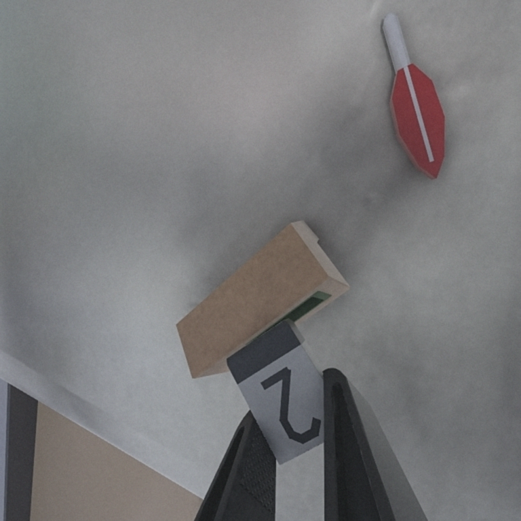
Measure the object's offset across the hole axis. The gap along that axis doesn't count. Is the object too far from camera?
No
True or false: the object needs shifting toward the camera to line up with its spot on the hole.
False
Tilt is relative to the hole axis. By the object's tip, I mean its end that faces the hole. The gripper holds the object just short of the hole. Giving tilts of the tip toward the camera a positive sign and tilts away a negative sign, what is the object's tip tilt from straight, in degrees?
+12.6°
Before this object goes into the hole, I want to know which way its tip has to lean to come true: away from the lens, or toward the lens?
Away from the lens
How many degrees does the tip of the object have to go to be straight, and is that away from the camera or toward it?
12.6°, away from the camera
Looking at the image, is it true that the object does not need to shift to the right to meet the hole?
No
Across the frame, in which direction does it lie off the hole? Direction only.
left
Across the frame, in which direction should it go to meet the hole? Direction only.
right
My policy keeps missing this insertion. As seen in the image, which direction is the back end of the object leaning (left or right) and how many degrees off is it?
Right, 4.1 degrees
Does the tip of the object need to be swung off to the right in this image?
Yes.
